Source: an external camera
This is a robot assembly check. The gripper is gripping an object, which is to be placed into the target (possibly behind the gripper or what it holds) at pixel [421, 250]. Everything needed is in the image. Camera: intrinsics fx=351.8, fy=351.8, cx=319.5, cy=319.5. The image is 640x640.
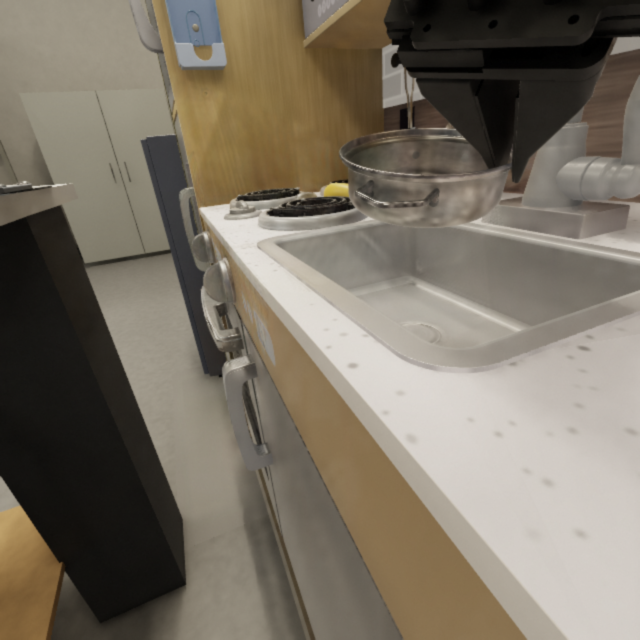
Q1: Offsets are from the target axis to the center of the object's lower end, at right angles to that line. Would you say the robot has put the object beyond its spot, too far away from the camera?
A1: No

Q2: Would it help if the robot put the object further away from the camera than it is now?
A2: Yes

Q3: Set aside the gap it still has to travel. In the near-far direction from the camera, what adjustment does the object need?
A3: Move it farther from the camera.

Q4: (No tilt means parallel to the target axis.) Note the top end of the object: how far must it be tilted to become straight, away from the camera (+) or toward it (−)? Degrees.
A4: 12.6°

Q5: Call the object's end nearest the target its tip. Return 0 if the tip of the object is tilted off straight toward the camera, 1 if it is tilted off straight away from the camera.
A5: 1

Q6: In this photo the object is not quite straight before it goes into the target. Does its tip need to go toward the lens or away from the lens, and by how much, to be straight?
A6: Toward the lens, 12.6°

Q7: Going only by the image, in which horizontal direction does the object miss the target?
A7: Leftward

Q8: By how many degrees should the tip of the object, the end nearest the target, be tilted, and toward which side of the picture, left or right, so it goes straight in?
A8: 4.8° to the right
